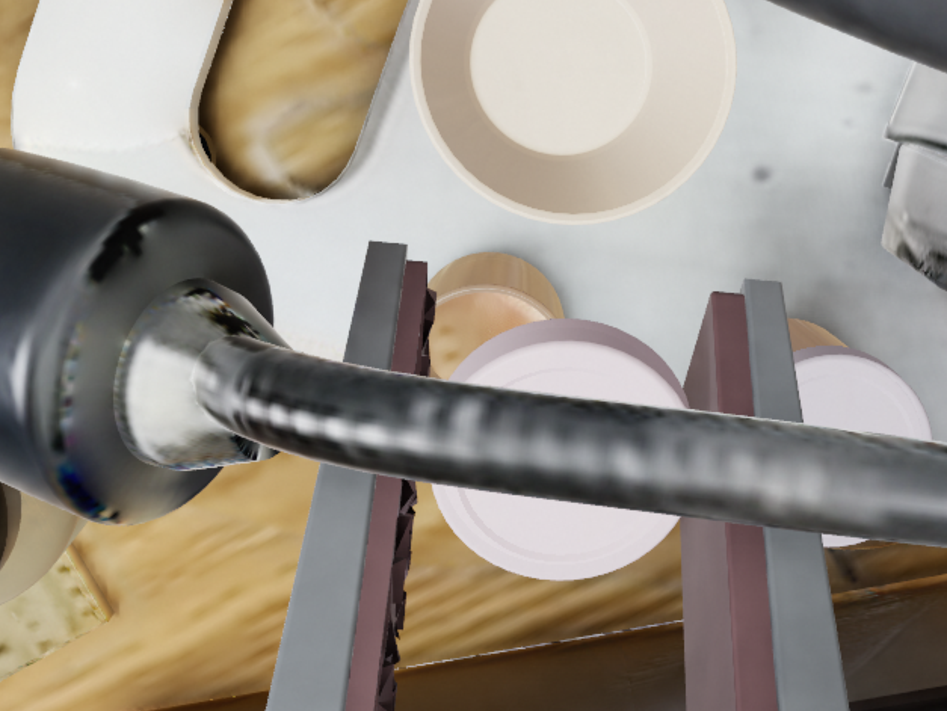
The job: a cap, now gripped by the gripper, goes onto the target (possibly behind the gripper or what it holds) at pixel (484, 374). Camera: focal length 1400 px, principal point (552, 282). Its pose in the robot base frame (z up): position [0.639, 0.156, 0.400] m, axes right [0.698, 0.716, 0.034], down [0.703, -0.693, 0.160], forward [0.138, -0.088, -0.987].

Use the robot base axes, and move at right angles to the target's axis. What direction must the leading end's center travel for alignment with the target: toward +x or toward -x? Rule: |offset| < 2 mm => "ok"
-x
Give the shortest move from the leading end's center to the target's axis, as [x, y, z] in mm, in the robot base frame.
[-3.3, -7.3, 0.0]
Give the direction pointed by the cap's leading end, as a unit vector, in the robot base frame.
[-0.13, 0.15, -0.98]
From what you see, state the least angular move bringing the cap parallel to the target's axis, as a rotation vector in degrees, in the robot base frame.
[-8, -7, 0]
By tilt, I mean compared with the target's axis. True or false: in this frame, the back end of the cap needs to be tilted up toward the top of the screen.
True
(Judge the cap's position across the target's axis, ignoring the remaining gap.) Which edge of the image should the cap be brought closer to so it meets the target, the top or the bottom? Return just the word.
bottom
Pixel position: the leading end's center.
(561, 437)
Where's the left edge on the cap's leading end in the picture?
(430, 438)
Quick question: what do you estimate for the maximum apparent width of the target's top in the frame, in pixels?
184 px
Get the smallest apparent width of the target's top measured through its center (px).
177 px
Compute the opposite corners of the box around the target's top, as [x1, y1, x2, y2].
[391, 284, 576, 462]
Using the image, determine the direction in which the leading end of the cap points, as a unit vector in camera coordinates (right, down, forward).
[-0.02, -0.35, 0.94]
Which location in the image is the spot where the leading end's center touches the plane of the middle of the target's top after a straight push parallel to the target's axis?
(548, 351)
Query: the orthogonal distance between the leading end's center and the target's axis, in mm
8.0 mm
